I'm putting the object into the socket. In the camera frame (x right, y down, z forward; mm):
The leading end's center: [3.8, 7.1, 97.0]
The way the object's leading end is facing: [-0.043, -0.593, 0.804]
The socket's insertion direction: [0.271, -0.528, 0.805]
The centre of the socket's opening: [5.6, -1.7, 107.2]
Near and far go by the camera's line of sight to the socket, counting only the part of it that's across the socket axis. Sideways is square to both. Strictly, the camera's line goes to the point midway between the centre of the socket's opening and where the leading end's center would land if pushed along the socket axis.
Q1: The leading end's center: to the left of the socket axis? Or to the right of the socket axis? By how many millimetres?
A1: right, 2.3 mm
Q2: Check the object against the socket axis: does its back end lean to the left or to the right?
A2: right
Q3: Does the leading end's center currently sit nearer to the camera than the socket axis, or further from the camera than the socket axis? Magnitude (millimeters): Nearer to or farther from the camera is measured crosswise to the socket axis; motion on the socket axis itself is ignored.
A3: further, 1.0 mm
